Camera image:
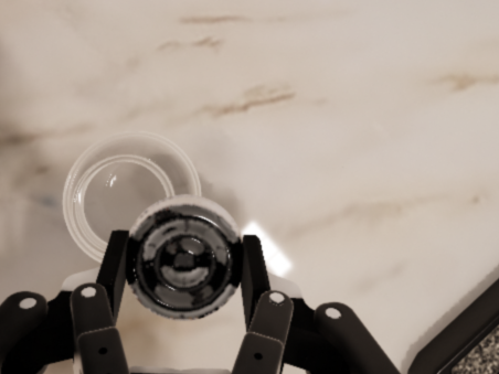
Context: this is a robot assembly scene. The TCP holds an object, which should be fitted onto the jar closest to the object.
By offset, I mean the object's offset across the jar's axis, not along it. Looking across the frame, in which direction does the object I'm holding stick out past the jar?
To the right.
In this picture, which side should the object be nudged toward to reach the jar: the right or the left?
It should be nudged toward the left.
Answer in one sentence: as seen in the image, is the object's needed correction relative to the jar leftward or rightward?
Its needed correction is leftward.
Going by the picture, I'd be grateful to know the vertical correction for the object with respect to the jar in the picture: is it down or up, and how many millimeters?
Up, 19.2 mm
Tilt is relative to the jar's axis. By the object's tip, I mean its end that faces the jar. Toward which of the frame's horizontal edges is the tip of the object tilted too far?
Toward the top edge
